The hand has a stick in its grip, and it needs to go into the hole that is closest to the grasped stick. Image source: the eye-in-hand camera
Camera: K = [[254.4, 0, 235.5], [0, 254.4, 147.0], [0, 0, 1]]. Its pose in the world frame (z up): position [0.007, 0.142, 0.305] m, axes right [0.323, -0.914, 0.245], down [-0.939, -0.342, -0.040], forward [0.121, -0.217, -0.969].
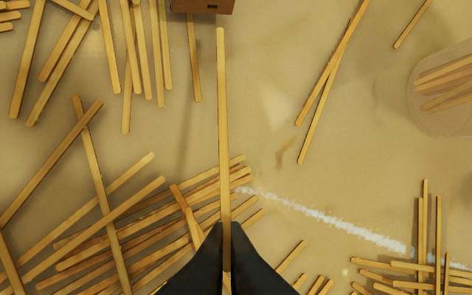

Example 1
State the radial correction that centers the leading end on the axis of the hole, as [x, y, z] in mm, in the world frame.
[-1.0, 2.3, 0.1]
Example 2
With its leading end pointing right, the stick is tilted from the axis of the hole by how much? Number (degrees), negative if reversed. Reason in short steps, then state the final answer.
Leading end at (219, 27)
50 mm back along its center line: (222, 102)
If it were straight, that would be at (232, 101)
The difference has a component of 10.4 px left
At about 1.86 px/mm, that's 10.4 / 1.86 = 5.6 mm
Its tail end leans asin(5.6 / 50) = 6° that way, so its leading end points right
Final answer: +6
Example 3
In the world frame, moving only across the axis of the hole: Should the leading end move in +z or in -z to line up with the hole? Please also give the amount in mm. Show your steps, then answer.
Move right ≈ -2.4 mm, along [0.47, -0.84, 0.26]
Move away from the camera ≈ -0.8 mm, along [-0.15, -0.36, -0.92]
z: -2.4 × 0.26 + -0.8 × -0.92 = 0.1 mm
Final answer: 0.1 mm +z
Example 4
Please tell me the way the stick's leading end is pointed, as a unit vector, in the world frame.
[0.91, 0.29, -0.28]
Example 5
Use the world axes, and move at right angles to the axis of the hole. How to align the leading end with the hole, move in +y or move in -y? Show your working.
Move right ≈ -2.4 mm, along [0.47, -0.84, 0.26]
Move away from the camera ≈ -0.8 mm, along [-0.15, -0.36, -0.92]
y: -2.4 × -0.84 + -0.8 × -0.36 = 2.3 mm
Final answer: +y
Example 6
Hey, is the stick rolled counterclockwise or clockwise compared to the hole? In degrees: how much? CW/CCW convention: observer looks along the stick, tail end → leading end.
Hard to tell from this view: somewhere between 26° clockwise and 8° counterclockwise. I'd look again from closer, or from another side.
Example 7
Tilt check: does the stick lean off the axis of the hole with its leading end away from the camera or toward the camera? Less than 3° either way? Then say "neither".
neither
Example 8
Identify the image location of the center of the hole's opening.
(212, 6)
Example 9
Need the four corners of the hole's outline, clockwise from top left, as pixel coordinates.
(207, 4), (217, 5), (217, 8), (207, 8)
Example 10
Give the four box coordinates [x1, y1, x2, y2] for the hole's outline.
[207, 4, 217, 8]
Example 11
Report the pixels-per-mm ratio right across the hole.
1.6
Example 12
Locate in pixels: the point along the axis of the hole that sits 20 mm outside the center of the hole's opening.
(216, 32)
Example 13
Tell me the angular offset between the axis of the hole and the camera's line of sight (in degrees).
43
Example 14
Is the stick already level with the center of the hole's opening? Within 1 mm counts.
no
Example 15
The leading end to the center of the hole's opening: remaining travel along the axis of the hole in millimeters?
16.4 mm
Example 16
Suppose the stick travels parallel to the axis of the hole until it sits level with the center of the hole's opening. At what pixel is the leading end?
(216, 7)
